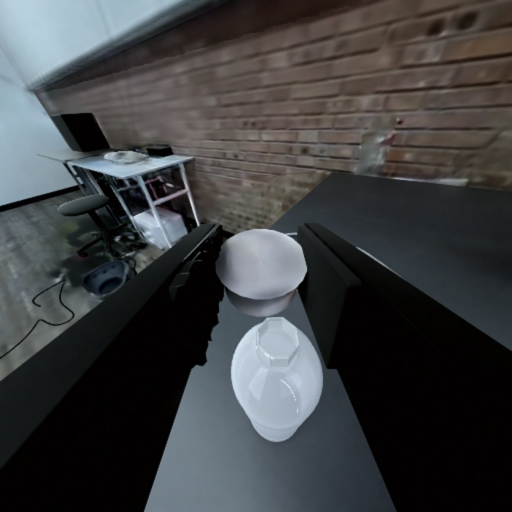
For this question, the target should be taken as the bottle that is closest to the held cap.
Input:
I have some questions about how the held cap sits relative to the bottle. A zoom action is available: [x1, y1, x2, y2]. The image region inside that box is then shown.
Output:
[160, 190, 340, 370]
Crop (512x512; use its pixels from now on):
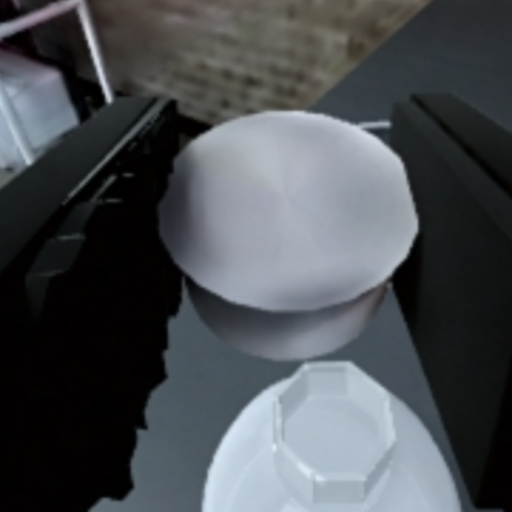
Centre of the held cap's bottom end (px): [285, 263]
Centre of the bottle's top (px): [332, 415]
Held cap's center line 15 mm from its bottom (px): [286, 201]
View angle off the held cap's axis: 34°
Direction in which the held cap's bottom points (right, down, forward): [0.01, 0.67, 0.74]
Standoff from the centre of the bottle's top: 44.5 mm
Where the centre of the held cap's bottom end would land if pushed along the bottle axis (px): [295, 399]
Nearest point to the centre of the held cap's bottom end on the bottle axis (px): [337, 280]
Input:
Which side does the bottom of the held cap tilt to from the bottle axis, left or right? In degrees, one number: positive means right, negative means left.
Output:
-3
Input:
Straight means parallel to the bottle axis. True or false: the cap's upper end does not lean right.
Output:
false
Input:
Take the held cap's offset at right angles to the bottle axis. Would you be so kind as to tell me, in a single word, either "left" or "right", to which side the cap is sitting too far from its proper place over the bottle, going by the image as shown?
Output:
left
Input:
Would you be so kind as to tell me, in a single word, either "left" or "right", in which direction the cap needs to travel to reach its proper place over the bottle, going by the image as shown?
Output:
right
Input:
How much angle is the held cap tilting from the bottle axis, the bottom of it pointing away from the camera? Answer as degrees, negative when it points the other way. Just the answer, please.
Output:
7
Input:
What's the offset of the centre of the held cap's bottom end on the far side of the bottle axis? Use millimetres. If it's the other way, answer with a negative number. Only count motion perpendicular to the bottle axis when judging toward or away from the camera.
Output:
3.4
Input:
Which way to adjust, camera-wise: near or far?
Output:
Near.
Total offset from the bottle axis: 8.6 mm
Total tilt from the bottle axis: 8°
